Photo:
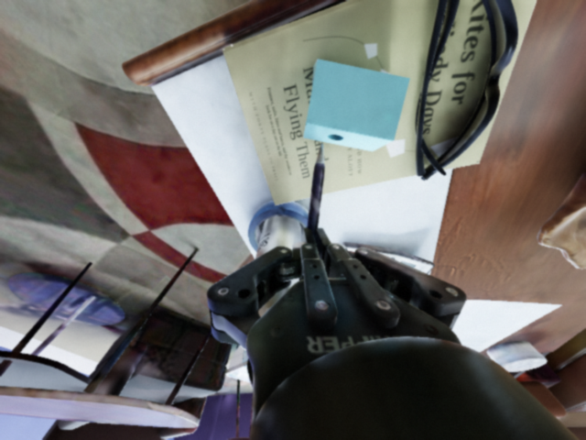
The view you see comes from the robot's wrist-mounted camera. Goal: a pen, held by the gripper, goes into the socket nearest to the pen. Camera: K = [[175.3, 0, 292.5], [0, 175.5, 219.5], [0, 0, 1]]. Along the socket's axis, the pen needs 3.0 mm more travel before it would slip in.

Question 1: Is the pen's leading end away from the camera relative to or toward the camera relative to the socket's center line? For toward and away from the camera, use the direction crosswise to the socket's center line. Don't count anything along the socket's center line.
Away

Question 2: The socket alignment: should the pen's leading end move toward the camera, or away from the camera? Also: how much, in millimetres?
Toward, 8.4 mm

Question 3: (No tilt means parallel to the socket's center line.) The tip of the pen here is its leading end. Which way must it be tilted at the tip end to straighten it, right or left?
right

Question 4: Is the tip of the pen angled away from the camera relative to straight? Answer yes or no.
no

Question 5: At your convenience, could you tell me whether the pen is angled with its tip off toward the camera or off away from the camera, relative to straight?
Toward

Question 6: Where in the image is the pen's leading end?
(322, 143)

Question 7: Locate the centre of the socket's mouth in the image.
(335, 137)

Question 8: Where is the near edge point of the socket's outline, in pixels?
(336, 134)

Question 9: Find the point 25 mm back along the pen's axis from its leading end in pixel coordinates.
(318, 175)

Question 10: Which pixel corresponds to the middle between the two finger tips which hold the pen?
(312, 236)

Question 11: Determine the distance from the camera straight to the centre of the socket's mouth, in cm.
14.7 cm

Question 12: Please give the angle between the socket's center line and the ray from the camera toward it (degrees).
72.0°

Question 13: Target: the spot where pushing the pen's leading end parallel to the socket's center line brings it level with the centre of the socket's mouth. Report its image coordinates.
(322, 139)

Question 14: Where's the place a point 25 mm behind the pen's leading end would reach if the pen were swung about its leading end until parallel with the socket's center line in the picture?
(315, 174)

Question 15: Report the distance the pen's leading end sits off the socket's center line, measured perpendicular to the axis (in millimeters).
12.3 mm
